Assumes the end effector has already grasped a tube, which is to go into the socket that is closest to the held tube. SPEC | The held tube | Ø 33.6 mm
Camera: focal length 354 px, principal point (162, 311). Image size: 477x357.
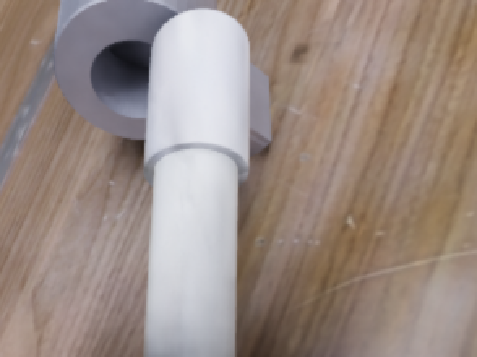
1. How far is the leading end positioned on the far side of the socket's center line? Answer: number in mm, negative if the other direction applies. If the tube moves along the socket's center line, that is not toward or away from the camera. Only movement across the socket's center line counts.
-15.8
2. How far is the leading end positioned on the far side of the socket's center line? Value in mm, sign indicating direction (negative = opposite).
-15.8
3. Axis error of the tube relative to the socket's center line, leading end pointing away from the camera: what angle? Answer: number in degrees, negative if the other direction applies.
-4.0
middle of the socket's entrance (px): (136, 84)
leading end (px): (199, 57)
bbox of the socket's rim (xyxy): [90, 40, 180, 118]
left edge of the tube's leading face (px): (150, 54)
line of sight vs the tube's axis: 44.7°
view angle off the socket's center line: 44.0°
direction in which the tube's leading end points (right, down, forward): [0.05, -0.98, 0.17]
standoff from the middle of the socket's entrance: 3.8 mm
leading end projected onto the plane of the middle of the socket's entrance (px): (199, 48)
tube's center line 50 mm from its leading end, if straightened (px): (197, 186)
